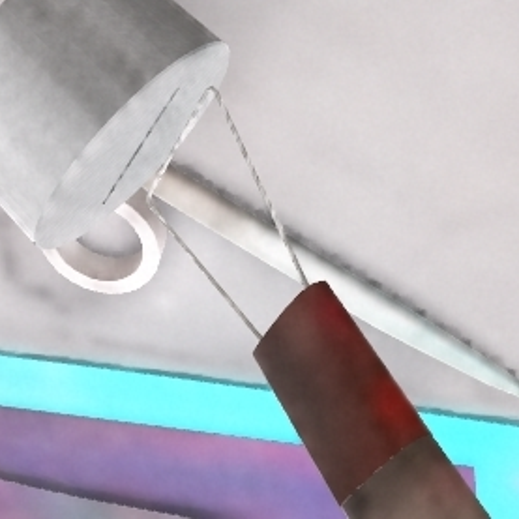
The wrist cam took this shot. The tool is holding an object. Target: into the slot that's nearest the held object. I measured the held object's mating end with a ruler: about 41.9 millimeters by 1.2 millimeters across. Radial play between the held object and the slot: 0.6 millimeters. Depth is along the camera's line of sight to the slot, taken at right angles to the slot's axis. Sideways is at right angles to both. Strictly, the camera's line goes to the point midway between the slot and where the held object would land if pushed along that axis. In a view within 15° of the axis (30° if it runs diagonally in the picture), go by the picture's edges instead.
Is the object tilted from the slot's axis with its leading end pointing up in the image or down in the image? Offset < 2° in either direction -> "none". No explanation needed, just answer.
Up

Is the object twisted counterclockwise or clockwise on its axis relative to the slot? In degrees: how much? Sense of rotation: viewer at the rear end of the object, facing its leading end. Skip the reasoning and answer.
5° counterclockwise

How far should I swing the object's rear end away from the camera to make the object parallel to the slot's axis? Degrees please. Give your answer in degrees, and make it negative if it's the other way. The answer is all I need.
19
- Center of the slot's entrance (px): (138, 149)
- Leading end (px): (175, 142)
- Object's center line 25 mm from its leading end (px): (229, 225)
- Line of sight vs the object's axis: 60°
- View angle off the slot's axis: 76°
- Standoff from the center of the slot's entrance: 6.1 mm
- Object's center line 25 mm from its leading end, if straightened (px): (254, 216)
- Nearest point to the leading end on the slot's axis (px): (156, 166)
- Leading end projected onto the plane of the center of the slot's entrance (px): (157, 125)
